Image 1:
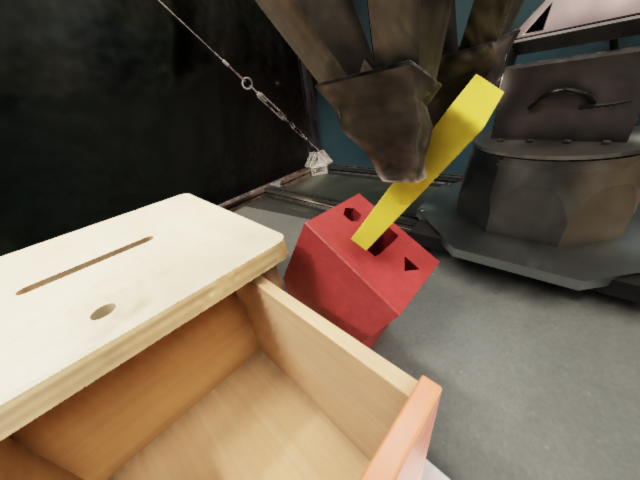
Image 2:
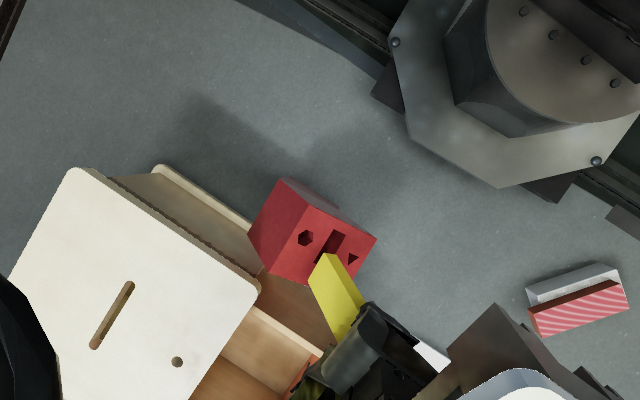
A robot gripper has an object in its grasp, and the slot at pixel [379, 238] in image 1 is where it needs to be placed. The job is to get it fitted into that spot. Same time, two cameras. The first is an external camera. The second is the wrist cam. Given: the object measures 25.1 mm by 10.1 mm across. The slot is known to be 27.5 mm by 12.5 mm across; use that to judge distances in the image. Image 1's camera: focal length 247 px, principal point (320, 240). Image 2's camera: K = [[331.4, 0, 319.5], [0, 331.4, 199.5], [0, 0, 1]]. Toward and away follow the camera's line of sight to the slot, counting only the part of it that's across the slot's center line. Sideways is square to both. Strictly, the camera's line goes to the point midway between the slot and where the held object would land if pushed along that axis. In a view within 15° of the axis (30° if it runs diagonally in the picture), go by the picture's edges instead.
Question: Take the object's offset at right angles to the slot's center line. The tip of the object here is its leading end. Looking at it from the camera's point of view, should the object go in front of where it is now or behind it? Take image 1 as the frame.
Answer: behind

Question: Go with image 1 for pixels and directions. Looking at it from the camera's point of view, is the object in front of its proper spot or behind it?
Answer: front

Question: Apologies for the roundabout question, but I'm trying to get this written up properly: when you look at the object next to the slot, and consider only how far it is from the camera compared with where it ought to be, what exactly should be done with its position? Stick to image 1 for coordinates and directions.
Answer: Move it farther from the camera

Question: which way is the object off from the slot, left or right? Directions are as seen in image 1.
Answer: left

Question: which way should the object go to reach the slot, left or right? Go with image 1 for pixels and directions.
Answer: right

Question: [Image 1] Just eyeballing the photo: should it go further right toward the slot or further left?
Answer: It should go further right.

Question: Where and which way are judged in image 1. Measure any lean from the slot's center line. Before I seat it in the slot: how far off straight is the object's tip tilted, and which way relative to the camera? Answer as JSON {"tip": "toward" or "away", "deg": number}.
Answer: {"tip": "away", "deg": 13}

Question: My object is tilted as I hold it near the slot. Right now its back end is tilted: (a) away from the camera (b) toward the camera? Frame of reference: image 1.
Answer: b

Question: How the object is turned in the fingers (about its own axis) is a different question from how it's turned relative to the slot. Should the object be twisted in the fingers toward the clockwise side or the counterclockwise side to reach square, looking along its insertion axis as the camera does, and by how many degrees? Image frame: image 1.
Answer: the clockwise side, 11 degrees

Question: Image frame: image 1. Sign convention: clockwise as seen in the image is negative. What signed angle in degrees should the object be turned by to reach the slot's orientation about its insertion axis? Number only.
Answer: -11

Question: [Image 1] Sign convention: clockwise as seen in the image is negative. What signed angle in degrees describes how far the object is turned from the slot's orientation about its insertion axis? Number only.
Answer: 11

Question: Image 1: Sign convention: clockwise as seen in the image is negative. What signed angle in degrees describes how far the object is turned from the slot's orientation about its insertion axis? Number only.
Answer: 11
